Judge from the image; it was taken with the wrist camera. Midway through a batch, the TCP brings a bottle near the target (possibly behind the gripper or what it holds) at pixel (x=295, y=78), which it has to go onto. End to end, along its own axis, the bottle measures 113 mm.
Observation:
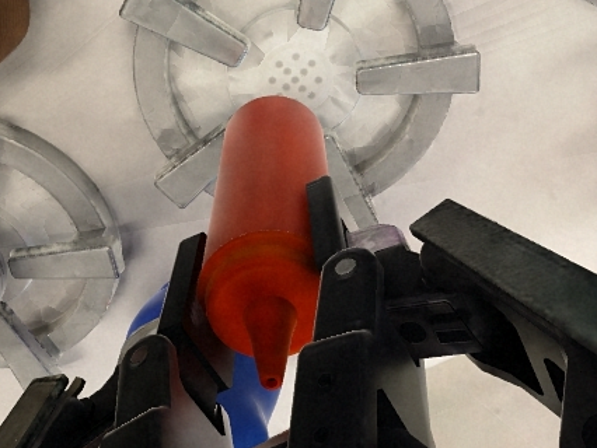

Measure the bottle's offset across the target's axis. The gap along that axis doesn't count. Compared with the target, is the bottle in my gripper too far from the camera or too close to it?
It's too far from the camera.
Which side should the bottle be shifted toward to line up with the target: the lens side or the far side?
the lens side
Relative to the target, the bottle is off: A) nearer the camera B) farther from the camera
B
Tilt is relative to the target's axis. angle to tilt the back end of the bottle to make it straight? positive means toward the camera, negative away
+2°
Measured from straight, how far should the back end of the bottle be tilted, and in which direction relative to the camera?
2°, toward the camera
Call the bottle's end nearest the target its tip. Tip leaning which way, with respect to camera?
Toward the camera.
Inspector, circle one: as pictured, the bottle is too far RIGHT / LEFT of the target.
Left
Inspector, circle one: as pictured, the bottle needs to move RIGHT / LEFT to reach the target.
Right
